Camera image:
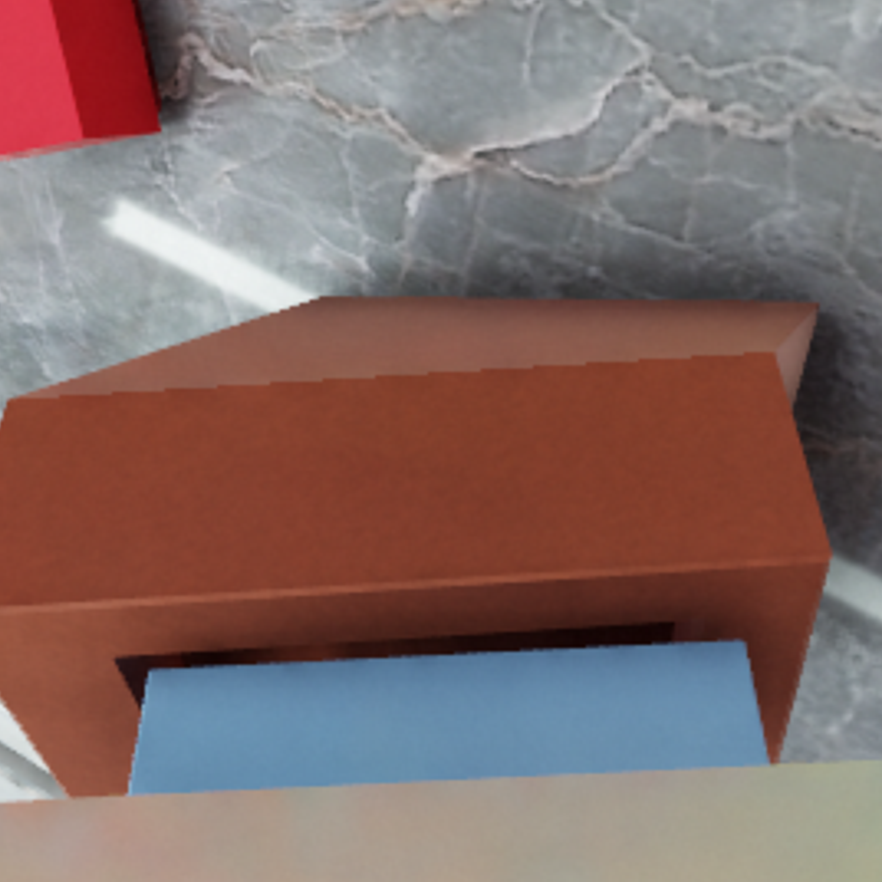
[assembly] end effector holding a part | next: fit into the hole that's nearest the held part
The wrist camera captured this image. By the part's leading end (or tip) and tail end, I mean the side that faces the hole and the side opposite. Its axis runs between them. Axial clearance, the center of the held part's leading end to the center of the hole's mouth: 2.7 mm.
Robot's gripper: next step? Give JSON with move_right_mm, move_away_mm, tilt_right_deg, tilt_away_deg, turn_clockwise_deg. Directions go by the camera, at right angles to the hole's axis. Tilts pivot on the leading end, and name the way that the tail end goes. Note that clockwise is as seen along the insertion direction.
{"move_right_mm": -3.8, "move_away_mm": 1.9, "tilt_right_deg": 0, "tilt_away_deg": -1, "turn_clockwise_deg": -1}
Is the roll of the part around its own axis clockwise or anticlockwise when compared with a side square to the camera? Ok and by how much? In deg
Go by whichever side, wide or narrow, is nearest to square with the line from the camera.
2 degrees anticlockwise
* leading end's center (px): (455, 726)
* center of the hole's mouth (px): (423, 715)
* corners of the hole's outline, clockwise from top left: (112, 657), (704, 619), (684, 764), (185, 796)
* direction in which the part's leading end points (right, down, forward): [-0.05, -0.76, 0.64]
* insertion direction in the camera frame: [-0.05, -0.75, 0.66]
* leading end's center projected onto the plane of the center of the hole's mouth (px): (455, 706)
